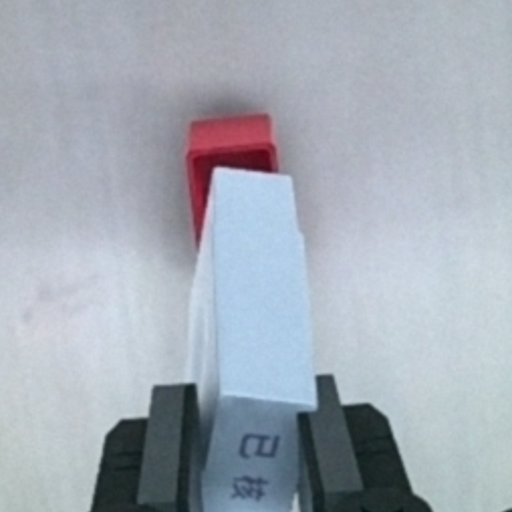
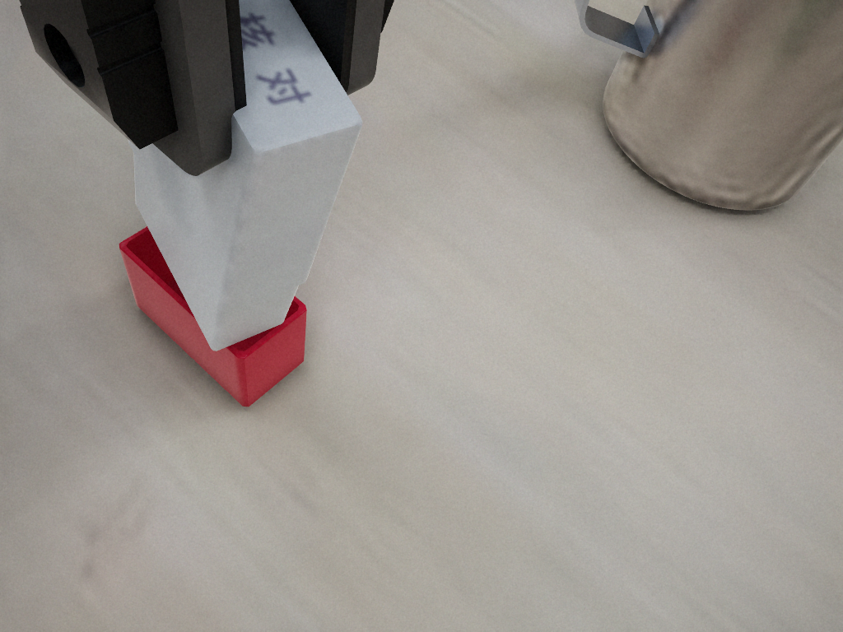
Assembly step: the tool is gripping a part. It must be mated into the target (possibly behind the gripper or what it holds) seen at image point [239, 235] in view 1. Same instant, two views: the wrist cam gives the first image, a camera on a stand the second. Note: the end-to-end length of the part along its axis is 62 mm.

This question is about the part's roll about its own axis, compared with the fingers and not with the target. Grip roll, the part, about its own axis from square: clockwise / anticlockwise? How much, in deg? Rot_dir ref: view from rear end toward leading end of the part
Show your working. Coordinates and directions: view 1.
Across its leading end, its midline runs from (200, 241) to (276, 250)
Square in the fingers, that would run from (200, 248) to (277, 243)
So it's rolled about 13° clockwise
Answer: clockwise, 13°

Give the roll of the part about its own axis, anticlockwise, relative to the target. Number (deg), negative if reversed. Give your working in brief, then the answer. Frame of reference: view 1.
Across its leading end, its midline runs from (200, 241) to (276, 250)
Matched to the target, that would run from (200, 249) to (277, 242)
So it's rolled about 15° clockwise
Answer: -15

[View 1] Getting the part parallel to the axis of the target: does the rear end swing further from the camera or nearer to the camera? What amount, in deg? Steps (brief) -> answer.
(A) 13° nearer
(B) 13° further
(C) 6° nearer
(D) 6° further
If it were straight, the part would be seen about 22° from end-on
It's seen about 35° from end-on
Its rear end leans 35 - 22 = 13° further from the camera, so its leading end points nearer to the camera
Answer: A

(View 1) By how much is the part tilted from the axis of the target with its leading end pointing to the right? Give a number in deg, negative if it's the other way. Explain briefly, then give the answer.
Leading end at (238, 246)
50 mm back along its center line: (247, 426)
If it were straight, that would be at (241, 366)
The difference has a component of 4.6 px to the right
At about 6.38 px/mm, that's 4.6 / 6.38 = 0.7 mm
Its rear end leans asin(0.7 / 50) = 1° that way, so its leading end points to the left
Answer: -1

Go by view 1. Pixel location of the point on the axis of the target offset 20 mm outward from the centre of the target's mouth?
(240, 275)

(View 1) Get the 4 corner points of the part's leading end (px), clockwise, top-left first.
(213, 166), (292, 176), (261, 320), (188, 311)

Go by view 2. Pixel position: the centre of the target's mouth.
(212, 275)

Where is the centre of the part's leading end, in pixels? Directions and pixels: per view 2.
(209, 261)

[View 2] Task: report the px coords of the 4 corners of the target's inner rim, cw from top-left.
(122, 244), (186, 206), (302, 307), (241, 354)

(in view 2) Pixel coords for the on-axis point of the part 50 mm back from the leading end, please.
(236, 91)

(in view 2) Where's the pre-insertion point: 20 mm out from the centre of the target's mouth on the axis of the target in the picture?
(203, 209)

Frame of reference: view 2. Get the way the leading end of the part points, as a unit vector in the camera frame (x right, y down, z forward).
[-0.33, 0.39, 0.86]

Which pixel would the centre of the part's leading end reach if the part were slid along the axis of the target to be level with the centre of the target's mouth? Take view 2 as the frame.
(211, 277)

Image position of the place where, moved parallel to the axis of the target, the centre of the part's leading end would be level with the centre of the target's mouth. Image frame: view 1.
(238, 236)

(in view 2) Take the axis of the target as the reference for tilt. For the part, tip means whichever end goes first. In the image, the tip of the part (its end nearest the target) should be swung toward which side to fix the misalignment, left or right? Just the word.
right

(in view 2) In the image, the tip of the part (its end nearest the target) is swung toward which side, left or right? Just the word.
left
